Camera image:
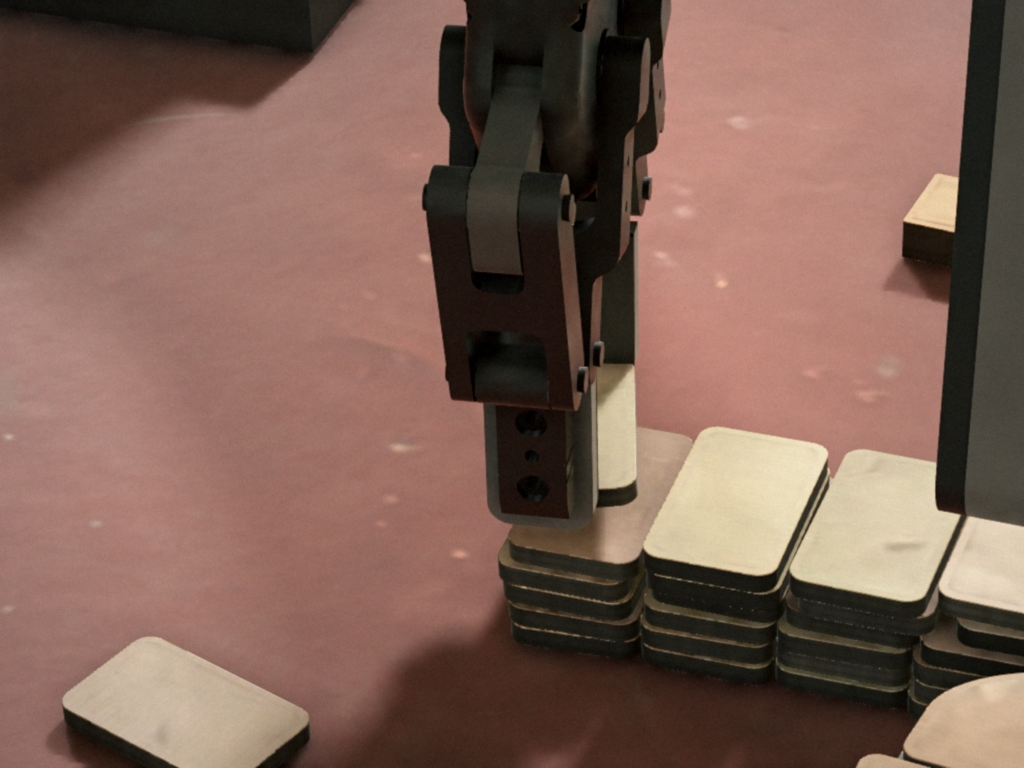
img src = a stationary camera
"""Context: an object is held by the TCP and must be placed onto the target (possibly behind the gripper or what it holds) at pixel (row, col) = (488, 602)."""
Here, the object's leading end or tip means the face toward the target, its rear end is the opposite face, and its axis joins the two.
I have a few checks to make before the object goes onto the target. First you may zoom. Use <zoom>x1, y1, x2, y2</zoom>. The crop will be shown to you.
<zoom>340, 270, 780, 710</zoom>
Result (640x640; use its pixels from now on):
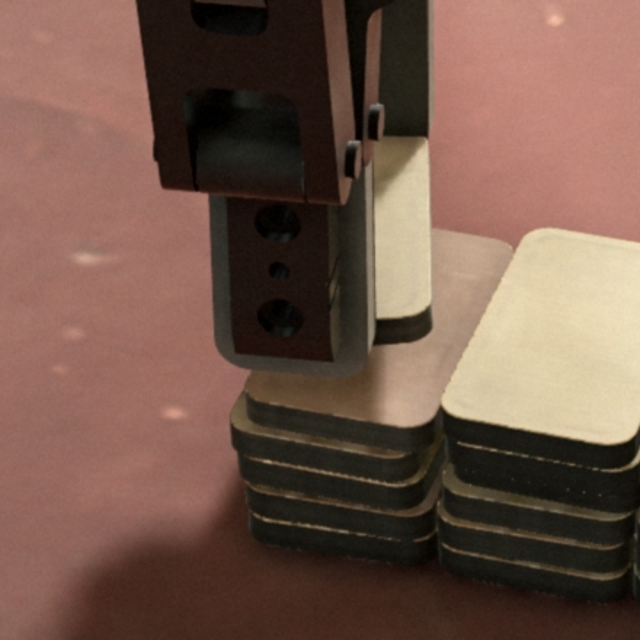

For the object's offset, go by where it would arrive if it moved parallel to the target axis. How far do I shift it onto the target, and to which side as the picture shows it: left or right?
6.7 mm to the right

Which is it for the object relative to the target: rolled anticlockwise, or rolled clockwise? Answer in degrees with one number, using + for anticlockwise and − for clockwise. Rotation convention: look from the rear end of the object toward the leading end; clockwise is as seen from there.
18

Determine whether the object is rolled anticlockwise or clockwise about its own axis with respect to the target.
anticlockwise

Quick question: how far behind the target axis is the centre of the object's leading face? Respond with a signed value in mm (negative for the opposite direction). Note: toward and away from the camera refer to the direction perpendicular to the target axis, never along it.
0.5

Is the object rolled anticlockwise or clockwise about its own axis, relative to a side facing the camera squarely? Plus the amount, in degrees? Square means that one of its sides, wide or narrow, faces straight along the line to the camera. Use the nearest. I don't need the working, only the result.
4° clockwise

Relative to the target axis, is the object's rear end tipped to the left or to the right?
left

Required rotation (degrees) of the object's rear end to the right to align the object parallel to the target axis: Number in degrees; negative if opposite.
4

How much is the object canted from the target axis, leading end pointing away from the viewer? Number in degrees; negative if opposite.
-1
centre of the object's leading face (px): (333, 252)
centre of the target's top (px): (381, 318)
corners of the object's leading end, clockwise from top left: (239, 167), (429, 153), (433, 342), (232, 356)
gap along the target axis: 11.7 mm
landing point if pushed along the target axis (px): (335, 317)
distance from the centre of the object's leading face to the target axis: 6.8 mm
